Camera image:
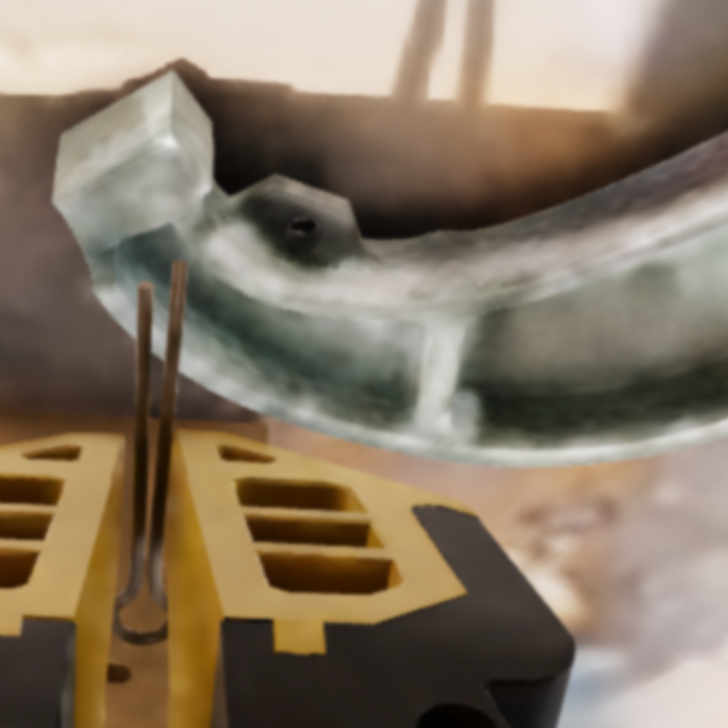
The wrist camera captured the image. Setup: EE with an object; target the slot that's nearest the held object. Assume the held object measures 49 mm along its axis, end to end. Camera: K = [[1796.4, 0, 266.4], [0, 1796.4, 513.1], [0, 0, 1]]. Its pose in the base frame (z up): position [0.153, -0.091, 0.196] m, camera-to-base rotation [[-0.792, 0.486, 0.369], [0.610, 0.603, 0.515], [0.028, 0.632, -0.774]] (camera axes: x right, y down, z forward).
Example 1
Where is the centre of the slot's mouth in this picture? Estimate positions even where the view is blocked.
(88, 672)

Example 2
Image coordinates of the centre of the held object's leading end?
(141, 643)

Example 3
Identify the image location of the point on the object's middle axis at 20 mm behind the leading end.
(149, 502)

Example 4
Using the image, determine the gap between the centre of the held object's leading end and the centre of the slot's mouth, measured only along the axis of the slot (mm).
5

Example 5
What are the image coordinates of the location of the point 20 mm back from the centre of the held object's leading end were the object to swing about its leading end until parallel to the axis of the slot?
(148, 505)

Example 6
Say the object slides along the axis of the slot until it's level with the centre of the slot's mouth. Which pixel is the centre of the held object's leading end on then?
(140, 673)

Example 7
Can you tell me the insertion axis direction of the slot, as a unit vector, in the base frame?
[0.67, 0.74, 0.00]

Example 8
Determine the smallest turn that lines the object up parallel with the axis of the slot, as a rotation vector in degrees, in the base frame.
[-1, 1, 0]

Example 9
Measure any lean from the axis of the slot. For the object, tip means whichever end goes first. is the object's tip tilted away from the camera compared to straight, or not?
no

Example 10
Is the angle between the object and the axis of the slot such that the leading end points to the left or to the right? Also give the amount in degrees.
0 degrees

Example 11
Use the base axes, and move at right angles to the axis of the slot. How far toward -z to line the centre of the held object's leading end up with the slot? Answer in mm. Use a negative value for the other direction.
0
